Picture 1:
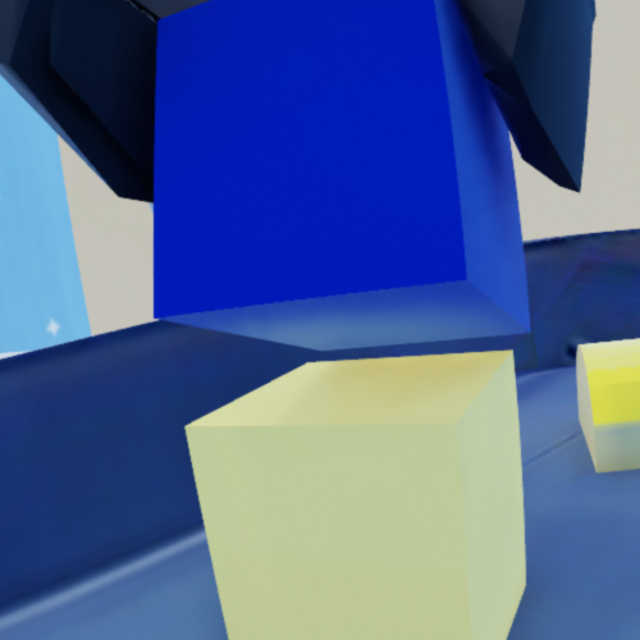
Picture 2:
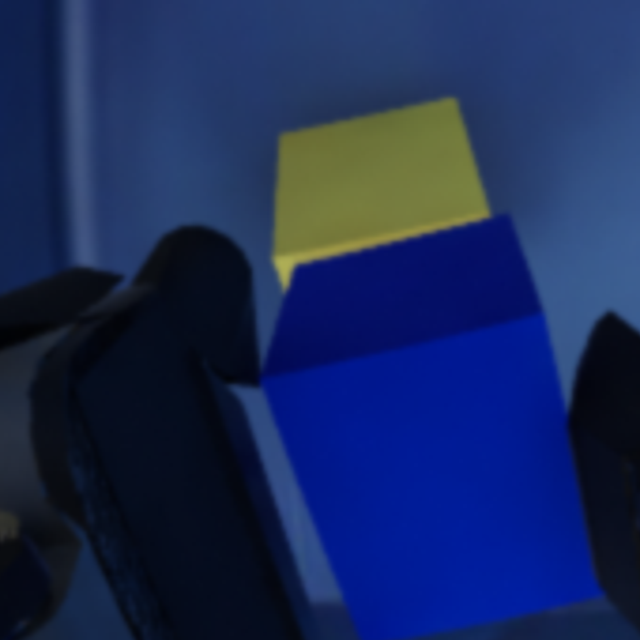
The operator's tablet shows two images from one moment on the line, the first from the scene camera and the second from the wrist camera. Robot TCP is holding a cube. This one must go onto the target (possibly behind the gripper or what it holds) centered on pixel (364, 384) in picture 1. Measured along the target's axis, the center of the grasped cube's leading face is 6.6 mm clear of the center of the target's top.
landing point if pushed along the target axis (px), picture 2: x=431, y=331
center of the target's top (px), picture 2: x=404, y=321
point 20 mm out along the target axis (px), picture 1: x=334, y=197

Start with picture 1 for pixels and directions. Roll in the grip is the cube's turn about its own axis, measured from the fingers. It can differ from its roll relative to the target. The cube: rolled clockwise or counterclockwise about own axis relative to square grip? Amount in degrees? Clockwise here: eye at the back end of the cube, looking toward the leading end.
counterclockwise, 1°
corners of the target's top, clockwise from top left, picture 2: x=271, y=257, x=491, y=211, x=521, y=374, x=329, y=412
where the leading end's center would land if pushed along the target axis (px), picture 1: x=382, y=390
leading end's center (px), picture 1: x=373, y=326
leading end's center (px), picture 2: x=436, y=365

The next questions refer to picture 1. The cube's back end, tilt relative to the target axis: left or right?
right

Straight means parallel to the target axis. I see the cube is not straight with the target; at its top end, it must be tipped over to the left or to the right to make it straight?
It must be tipped to the left.

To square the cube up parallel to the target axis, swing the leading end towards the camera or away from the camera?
away

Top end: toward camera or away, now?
away

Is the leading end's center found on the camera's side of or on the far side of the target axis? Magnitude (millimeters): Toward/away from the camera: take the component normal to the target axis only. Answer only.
camera's side, 4 mm

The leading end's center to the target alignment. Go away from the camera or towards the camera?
away
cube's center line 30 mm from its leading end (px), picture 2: x=445, y=500
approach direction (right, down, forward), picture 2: [-0.08, -0.46, 0.88]

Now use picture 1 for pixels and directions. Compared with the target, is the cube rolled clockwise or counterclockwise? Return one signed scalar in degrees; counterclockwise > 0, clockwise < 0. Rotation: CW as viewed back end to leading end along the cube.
2

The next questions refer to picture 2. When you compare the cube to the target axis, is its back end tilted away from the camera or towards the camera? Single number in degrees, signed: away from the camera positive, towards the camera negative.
-16

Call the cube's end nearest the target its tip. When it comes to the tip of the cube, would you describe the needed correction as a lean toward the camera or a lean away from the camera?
Toward
